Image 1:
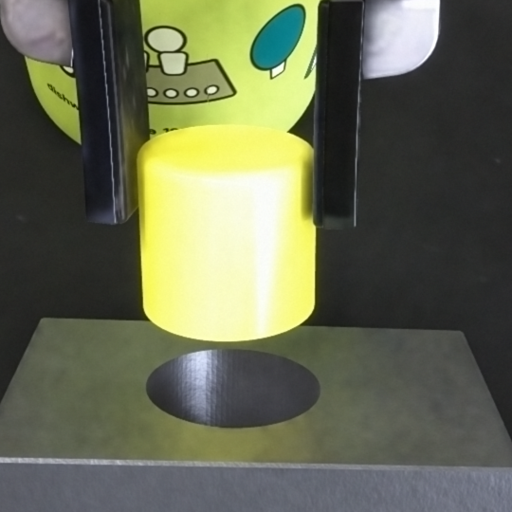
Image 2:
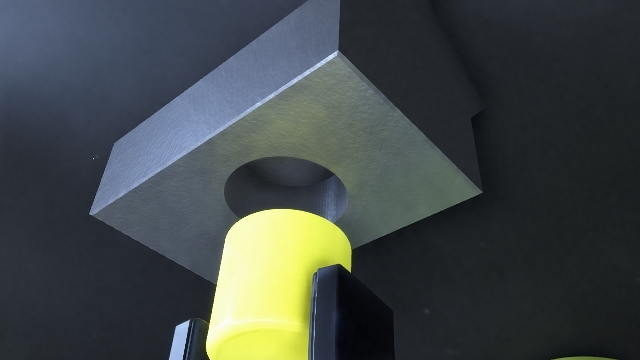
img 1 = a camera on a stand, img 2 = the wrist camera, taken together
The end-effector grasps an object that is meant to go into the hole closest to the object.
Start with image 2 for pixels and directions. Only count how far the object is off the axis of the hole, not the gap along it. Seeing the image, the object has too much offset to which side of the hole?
The right
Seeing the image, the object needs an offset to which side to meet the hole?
The left
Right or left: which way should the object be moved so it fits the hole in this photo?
left
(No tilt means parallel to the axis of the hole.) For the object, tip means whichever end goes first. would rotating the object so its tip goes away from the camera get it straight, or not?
no
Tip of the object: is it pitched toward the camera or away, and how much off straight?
Away, 4°
